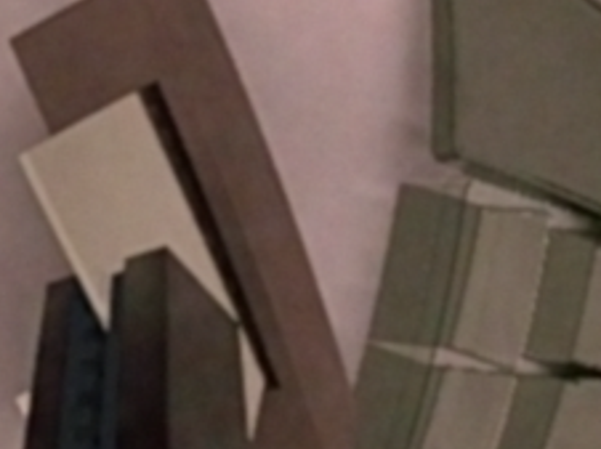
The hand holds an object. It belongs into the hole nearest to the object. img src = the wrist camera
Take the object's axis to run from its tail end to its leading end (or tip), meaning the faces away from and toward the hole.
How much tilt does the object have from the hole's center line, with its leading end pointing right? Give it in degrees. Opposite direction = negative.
-4.8
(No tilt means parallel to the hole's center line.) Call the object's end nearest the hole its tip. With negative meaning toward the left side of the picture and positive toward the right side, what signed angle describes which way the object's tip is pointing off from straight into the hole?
-4.8°
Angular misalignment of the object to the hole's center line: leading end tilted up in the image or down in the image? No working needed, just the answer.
up
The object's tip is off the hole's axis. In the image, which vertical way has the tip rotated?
Up
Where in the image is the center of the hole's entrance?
(216, 248)
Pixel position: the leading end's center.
(204, 250)
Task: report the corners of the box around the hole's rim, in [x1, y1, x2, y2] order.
[137, 79, 281, 392]
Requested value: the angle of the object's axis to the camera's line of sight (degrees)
28.2
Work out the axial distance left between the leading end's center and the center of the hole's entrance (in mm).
3.3
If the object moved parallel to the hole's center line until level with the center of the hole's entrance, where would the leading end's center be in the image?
(209, 243)
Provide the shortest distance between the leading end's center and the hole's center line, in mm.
1.7
